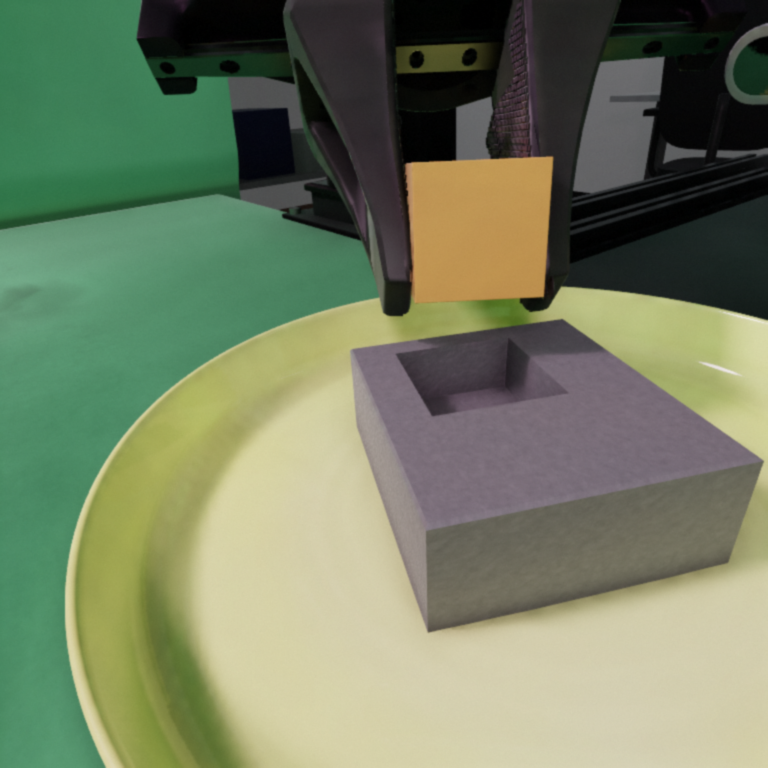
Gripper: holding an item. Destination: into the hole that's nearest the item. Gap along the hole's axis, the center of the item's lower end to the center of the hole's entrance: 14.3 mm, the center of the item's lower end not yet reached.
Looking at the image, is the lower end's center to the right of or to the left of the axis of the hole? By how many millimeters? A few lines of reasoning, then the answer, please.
Lower end at (467, 287), hole at (474, 371)
Gap along the axis ≈ 14.3 mm
Pushed straight in, it lands at (466, 339)
Its miss has a component of 9.7 px left
Scale that way ≈ 4.05 px/mm
Offset = 9.7 / 4.05 = 2.4 mm
Answer: 2.4 mm left
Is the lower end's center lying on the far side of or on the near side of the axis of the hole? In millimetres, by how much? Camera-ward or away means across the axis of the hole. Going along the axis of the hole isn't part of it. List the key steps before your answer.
Lower end at (467, 287), hole at (474, 371)
Gap along the axis ≈ 14.3 mm
Pushed straight in, it lands at (466, 339)
Its miss has a component of 32.3 px to the far side
Scale that way ≈ 1.74 px/mm
Offset = 32.3 / 1.74 = 18.6 mm
Answer: 18.6 mm to the far side
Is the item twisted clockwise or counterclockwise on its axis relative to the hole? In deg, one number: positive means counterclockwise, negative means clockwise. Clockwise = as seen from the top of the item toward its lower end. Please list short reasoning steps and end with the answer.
Across its lower end, its midline runs from (409, 290) to (525, 284)
Matched to the hole, that would run from (410, 292) to (521, 282)
So it's rolled about 10° clockwise
Answer: -10
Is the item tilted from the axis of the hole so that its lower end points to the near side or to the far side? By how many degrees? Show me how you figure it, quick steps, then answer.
If it were straight, the item would be seen about 71° from end-on
It's seen about 78° from end-on
Its top leans 78 - 71 = 7° to the far side, so its lower end points to the near side
Answer: 7 degrees to the near side
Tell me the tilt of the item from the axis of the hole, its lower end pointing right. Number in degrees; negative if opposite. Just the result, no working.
1
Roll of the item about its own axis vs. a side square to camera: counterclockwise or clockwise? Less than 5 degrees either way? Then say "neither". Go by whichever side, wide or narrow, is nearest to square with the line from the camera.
counterclockwise
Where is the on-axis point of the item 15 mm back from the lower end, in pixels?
(468, 225)
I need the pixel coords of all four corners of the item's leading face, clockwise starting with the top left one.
(404, 279), (509, 274), (544, 297), (414, 303)
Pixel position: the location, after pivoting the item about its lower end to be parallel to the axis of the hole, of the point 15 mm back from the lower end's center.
(468, 227)
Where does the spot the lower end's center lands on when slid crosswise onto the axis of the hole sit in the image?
(476, 314)
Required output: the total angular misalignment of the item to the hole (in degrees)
7
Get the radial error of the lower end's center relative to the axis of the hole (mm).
18.7
